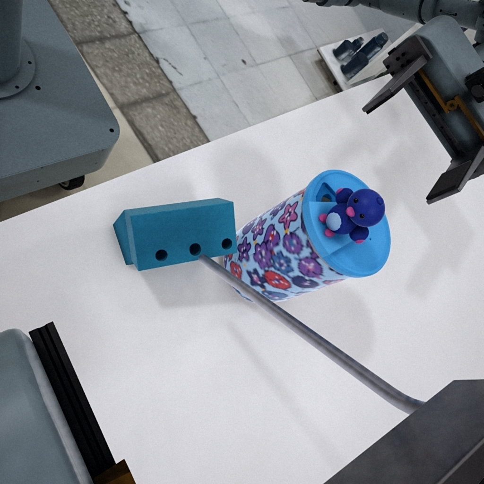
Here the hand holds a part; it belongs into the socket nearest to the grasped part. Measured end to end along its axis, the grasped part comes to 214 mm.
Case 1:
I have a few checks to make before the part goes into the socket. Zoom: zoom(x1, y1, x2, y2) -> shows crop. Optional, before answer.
zoom(160, 200, 260, 300)
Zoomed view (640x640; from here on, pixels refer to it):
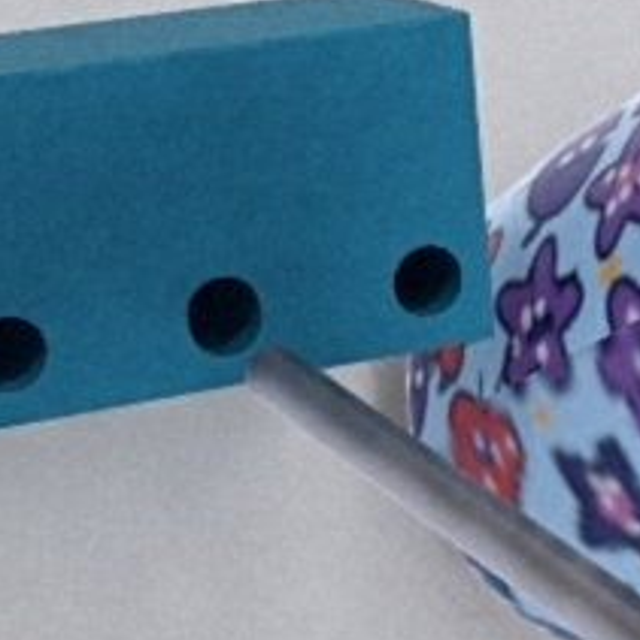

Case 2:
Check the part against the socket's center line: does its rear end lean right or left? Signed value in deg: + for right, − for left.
+11

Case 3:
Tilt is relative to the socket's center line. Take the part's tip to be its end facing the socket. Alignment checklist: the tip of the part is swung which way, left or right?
left

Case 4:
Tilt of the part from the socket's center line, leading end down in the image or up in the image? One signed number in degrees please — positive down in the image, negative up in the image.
-7

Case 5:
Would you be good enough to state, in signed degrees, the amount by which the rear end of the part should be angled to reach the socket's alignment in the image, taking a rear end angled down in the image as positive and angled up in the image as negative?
-7°

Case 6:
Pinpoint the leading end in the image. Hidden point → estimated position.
(269, 370)

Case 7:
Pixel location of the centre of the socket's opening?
(224, 316)

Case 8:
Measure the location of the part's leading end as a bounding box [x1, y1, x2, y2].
[243, 342, 294, 397]

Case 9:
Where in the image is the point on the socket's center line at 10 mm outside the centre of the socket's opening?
(251, 336)

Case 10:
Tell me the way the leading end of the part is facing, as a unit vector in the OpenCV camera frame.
[-0.57, -0.29, 0.77]

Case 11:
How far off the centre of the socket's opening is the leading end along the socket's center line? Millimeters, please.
24.9 mm

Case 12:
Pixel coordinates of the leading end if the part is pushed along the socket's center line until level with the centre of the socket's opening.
(201, 319)
